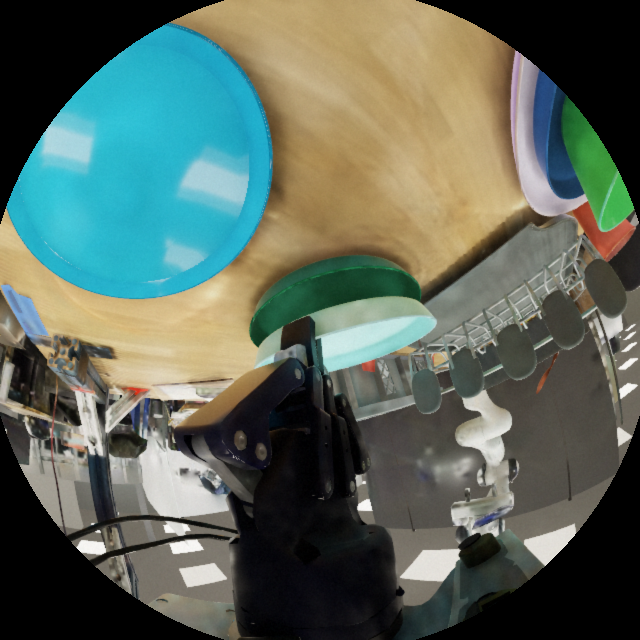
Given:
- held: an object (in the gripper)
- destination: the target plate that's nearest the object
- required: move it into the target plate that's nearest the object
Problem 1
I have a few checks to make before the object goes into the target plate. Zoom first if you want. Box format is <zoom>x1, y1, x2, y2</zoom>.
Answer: <zoom>190, 200, 510, 520</zoom>
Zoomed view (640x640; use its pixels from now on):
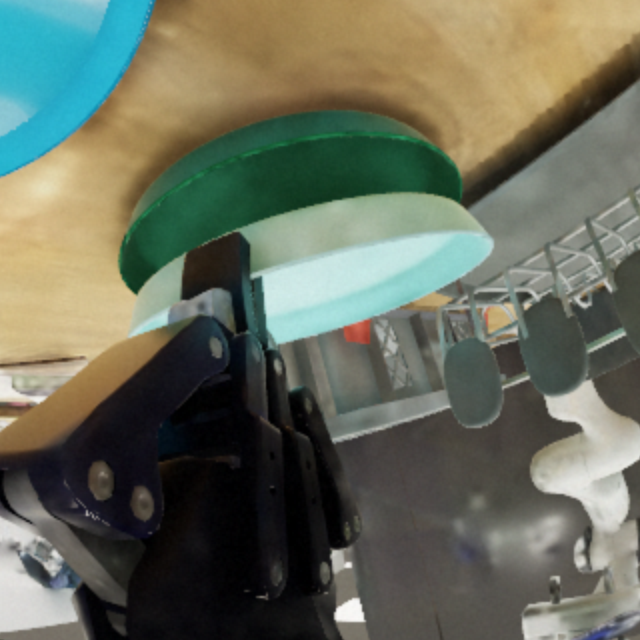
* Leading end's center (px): [304, 270]
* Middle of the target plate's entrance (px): [297, 250]
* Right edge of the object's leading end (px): [455, 225]
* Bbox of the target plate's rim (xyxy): [123, 136, 458, 314]
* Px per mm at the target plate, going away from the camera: 0.8
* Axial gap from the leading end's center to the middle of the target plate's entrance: 12.3 mm
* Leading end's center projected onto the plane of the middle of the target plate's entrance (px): [298, 249]
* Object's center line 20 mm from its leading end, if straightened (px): [314, 306]

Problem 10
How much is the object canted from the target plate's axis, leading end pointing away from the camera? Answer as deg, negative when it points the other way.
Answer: -7

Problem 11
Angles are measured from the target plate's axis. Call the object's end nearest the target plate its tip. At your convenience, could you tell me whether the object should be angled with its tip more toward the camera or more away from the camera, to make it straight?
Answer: Away

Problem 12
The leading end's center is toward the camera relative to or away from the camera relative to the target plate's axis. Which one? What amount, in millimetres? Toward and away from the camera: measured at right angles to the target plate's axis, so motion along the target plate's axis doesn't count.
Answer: Unclear from this view: probably between 6.0 mm toward and 5.0 mm away. I'd look again from closer, or from another side.
